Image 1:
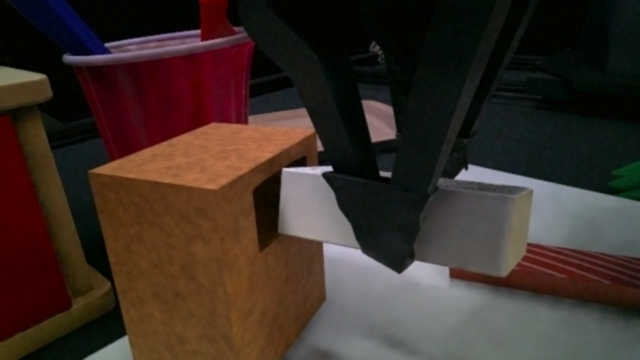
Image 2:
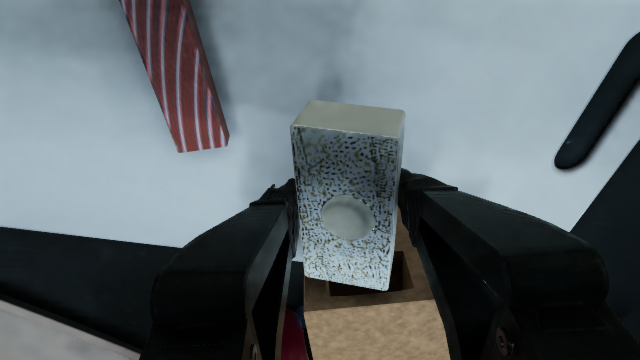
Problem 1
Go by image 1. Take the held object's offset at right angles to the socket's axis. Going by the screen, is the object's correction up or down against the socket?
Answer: The correction is down on the screen.
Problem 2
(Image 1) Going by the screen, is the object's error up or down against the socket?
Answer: The error is up on the screen.
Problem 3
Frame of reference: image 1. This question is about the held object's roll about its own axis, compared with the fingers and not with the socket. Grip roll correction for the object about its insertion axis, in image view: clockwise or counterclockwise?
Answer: counterclockwise
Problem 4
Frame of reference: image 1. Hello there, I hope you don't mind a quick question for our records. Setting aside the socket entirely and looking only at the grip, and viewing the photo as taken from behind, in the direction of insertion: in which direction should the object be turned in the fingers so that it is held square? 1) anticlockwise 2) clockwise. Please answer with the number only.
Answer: 1
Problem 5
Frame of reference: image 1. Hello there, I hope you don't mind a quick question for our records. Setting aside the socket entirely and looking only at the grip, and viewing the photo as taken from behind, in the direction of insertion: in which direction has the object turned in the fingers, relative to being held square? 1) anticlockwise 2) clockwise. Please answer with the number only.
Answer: 2
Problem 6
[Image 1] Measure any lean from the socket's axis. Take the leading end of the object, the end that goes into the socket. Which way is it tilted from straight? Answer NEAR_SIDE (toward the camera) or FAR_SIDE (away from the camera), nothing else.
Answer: FAR_SIDE
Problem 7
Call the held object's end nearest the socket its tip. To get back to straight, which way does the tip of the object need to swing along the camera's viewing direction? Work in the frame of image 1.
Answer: Toward the camera
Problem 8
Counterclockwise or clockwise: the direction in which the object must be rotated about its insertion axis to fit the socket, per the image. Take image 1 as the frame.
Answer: counterclockwise
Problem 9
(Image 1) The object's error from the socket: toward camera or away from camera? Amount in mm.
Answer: Away from camera, 6.9 mm.
